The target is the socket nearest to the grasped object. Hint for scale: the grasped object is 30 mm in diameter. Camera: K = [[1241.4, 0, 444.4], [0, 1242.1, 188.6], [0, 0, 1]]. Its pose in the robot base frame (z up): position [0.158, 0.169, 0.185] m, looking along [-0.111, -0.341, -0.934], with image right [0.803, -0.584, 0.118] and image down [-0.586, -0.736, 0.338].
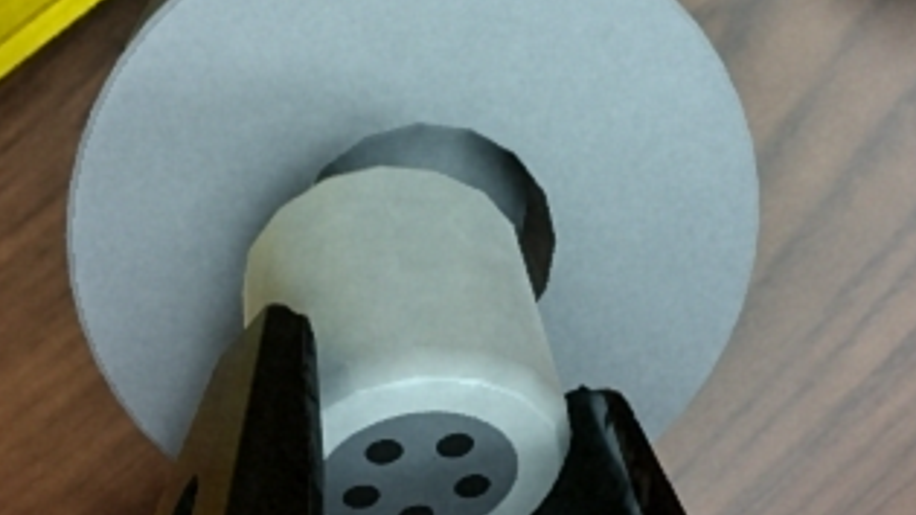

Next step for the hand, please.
Tilt the grasped object's rear end 19° toward the viewer, pivoting on its leading end. Shift the grasped object 5 mm to the right and 5 mm away from the viewer. Then guide it straight in.
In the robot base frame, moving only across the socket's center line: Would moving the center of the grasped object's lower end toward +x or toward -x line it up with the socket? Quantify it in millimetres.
+x, 3 mm
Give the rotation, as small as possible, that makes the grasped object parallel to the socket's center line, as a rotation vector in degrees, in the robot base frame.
[-17, 9, 0]
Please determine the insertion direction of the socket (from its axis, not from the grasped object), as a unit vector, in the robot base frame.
[0.00, 0.00, -1.00]
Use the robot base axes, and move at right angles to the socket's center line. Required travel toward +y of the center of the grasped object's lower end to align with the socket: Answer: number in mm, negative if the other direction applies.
-6
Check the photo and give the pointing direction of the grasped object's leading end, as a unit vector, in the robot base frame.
[0.16, 0.29, -0.94]
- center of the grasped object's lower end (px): (381, 262)
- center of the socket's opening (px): (424, 251)
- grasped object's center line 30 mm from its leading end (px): (417, 480)
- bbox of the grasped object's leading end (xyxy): [249, 159, 508, 353]
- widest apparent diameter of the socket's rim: 268 px
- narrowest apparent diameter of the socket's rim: 242 px
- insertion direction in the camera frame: [-0.12, -0.34, 0.93]
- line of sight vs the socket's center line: 23°
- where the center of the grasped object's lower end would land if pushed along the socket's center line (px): (374, 226)
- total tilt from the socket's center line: 19°
